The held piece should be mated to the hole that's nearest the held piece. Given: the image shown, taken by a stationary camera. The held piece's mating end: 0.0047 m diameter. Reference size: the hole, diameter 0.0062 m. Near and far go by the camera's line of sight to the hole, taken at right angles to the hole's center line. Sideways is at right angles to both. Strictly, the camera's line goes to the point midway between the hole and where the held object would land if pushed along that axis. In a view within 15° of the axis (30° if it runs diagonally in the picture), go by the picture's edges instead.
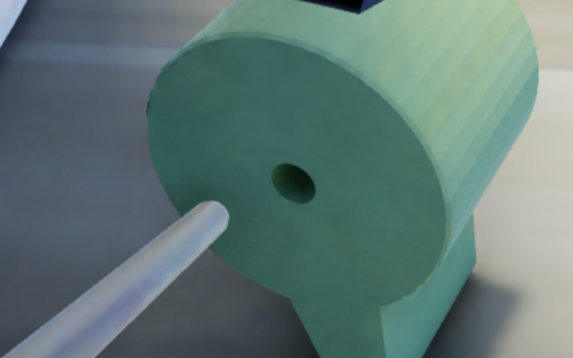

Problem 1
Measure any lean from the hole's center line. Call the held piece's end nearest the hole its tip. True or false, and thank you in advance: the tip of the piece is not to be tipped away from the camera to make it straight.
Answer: True

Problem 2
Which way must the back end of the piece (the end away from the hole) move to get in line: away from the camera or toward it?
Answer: Away from the camera

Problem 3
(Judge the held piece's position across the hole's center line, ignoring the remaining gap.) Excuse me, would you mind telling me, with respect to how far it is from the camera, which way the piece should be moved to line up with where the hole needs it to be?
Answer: Farther from the camera

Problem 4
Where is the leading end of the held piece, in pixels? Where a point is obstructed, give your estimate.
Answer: (218, 211)

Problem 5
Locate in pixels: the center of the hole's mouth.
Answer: (293, 183)

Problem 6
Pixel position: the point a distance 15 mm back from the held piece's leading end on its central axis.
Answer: (143, 277)

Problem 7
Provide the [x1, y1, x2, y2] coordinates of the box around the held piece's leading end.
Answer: [202, 195, 234, 227]

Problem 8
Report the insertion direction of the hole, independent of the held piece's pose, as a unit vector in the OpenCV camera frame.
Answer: [0.31, -0.59, 0.75]

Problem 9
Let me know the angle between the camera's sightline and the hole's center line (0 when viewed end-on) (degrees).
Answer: 46.9

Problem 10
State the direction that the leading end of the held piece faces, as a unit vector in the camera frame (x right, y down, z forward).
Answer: [0.27, -0.45, 0.85]

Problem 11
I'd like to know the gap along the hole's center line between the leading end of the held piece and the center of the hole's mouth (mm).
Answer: 18

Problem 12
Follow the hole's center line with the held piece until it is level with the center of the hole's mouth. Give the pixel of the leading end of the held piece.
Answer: (293, 125)
